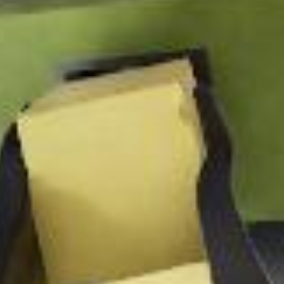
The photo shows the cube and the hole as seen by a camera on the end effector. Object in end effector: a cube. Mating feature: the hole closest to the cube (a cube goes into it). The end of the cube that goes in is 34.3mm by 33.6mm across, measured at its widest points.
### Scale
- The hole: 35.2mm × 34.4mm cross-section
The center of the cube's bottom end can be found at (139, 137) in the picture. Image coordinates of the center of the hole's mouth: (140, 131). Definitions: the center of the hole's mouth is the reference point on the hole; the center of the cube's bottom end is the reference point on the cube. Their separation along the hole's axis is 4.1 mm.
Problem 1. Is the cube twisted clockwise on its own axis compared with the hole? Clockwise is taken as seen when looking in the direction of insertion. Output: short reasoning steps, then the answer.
Across its leading end, its midline runs from (72, 151) to (207, 124)
Matched to the hole, that would run from (71, 143) to (208, 131)
So it's rolled about 6° counterclockwise
Final answer: No

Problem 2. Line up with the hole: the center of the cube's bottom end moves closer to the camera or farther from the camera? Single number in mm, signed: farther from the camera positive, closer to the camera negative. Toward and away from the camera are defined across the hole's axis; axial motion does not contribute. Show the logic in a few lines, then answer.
Leading end at (139, 137), hole at (140, 131)
Gap along the axis ≈ 4.1 mm
Pushed straight in, it lands at (140, 130)
Its miss has a component of 1.1 px closer to the camera
Scale that way ≈ 3.82 px/mm
Offset = 1.1 / 3.82 = 0.3 mm
Final answer: 0.3

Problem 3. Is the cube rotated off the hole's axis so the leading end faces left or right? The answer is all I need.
Right

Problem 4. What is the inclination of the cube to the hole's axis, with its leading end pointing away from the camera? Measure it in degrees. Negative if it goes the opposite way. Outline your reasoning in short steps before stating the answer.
Leading end at (139, 137)
30 mm back along its center line: (121, 179)
If it were straight, that would be at (122, 202)
The difference has a component of 21.1 px closer to the camera
At about 4.9 px/mm, that's 21.1 / 4.9 = 4.3 mm
Its rear end leans asin(4.3 / 30) = 8° that way, so its leading end points farther from the camera
Final answer: 8
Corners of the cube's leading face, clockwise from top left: (58, 84), (191, 56), (222, 193), (86, 219)
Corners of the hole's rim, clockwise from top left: (64, 71), (201, 58), (218, 192), (82, 202)
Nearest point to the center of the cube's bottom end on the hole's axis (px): (138, 138)
